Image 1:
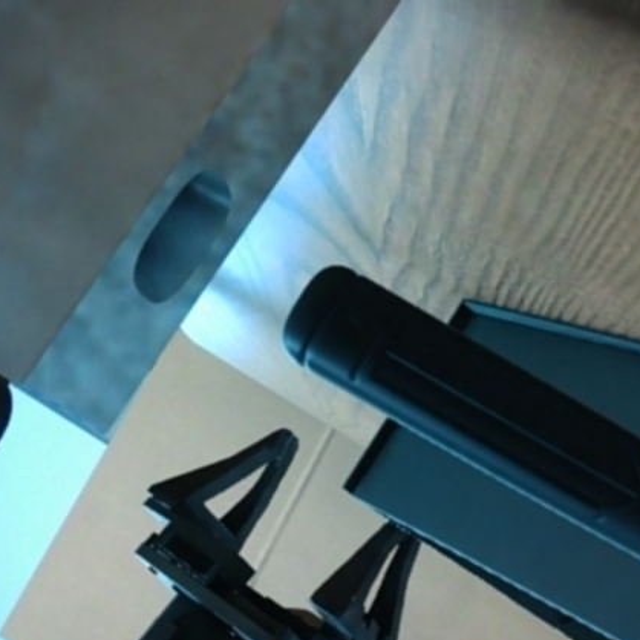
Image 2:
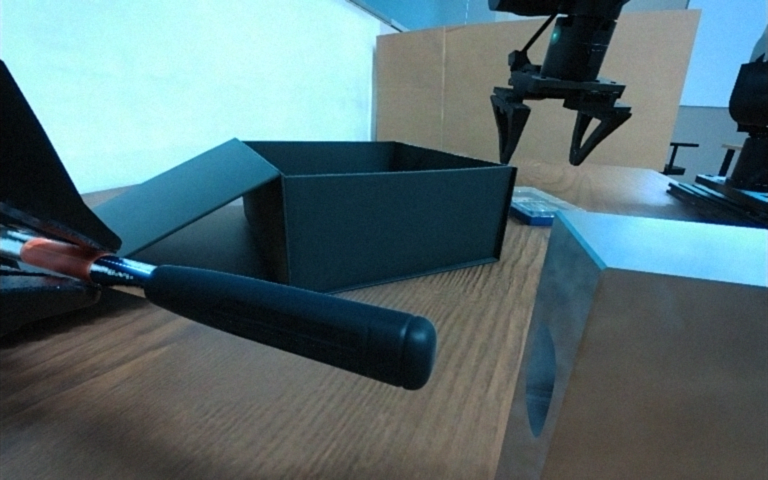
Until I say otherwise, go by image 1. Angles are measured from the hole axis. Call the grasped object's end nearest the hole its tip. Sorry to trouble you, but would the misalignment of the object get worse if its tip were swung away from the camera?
No
